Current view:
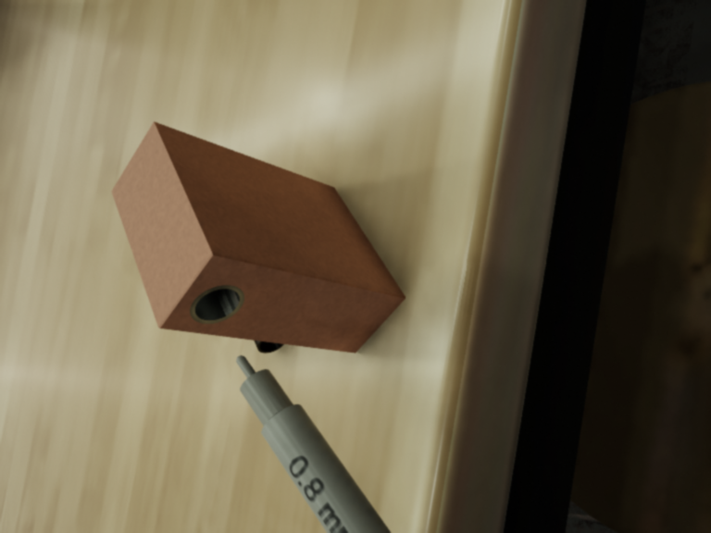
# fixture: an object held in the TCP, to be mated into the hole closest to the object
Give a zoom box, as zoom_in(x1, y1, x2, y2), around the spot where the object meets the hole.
zoom_in(90, 260, 350, 520)
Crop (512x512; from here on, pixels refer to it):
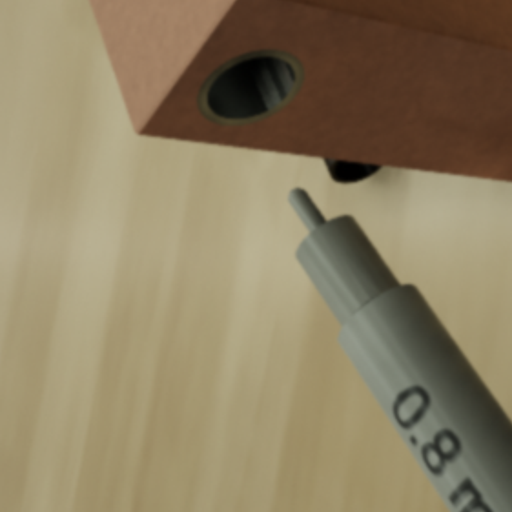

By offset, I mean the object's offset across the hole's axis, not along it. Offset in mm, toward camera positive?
2.4 mm

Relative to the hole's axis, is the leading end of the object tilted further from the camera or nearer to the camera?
Nearer

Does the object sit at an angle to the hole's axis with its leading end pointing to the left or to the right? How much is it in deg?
10° left

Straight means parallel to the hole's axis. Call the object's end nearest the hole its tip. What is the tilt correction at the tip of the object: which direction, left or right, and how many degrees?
Right, 10°
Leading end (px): (292, 190)
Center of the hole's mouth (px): (251, 88)
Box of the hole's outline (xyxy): [207, 56, 294, 119]
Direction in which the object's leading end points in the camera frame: [-0.58, -0.69, 0.44]
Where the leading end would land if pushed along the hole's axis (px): (246, 79)
